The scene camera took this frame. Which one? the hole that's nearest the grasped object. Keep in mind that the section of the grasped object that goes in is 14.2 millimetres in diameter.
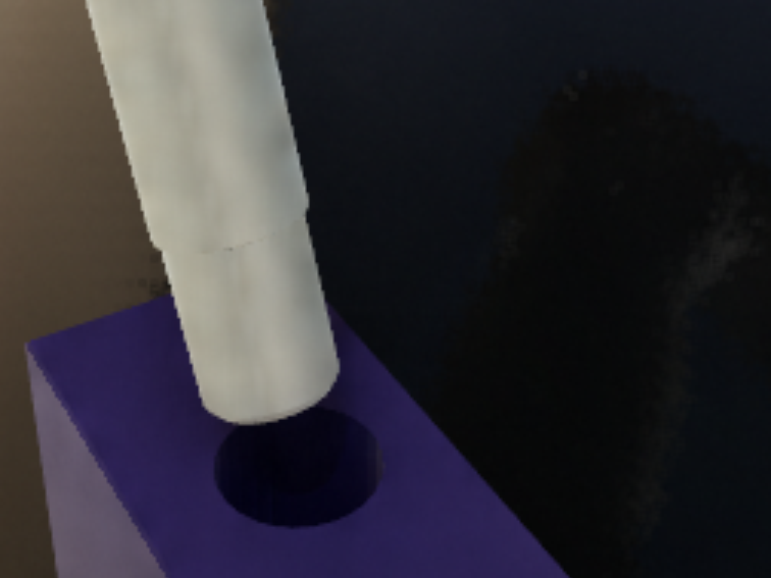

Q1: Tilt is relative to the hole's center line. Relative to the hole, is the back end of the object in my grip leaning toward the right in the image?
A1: No

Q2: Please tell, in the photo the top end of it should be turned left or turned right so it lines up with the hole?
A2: right

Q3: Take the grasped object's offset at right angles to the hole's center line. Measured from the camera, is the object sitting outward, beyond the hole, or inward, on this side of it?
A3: Outward

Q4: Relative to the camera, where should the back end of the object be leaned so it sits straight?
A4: Toward the camera

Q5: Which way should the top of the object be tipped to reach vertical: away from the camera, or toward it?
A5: toward

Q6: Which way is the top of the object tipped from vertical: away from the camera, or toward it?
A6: away

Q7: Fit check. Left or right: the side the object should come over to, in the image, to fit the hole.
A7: Right

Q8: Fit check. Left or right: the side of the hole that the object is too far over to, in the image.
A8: Left
